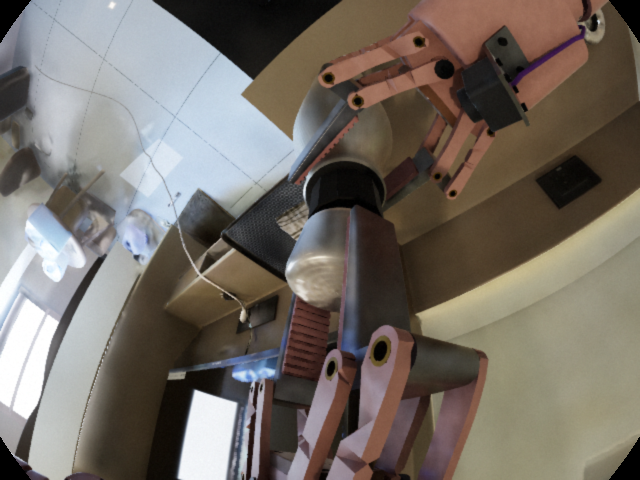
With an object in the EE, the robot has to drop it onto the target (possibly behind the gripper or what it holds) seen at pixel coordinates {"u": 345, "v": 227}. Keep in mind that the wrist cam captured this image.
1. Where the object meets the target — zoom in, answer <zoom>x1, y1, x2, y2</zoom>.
<zoom>280, 180, 430, 330</zoom>
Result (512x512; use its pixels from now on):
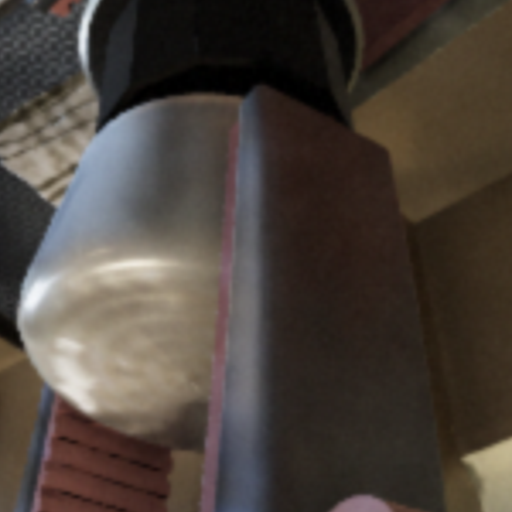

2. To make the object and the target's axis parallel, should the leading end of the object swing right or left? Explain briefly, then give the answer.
Leading end at x=221, y=210
30 mm back along its center line: x=188, y=376
If it were straight, that would be at x=223, y=378
The difference has a component of 35.3 px left
At about 7.84 px/mm, that's 35.3 / 7.84 = 4.5 mm
Its tail end leans asin(4.5 / 30) = 9° that way, so its leading end points right
=> left

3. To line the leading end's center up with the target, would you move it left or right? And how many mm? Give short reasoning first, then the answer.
Leading end at x=221, y=210, target at x=224, y=162
Gap along the axis ≈ 6.0 mm
Pushed straight on, it lands at x=221, y=183
Its miss has a component of 3.8 px left
Scale that way ≈ 6.54 px/mm
Offset = 3.8 / 6.54 = 0.6 mm
=> right, 0.6 mm

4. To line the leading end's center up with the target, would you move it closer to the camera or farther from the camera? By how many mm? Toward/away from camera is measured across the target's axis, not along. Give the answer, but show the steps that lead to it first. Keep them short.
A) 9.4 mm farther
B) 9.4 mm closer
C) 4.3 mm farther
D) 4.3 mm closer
Leading end at x=221, y=210, target at x=224, y=162
Gap along the axis ≈ 6.0 mm
Pushed straight on, it lands at x=221, y=183
Its miss has a component of 20.7 px farther from the camera
Scale that way ≈ 4.78 px/mm
Offset = 20.7 / 4.78 = 4.3 mm
=> D

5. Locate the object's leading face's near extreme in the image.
x=218, y=92

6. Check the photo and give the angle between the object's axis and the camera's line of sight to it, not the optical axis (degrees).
46°

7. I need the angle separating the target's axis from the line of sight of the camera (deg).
42°
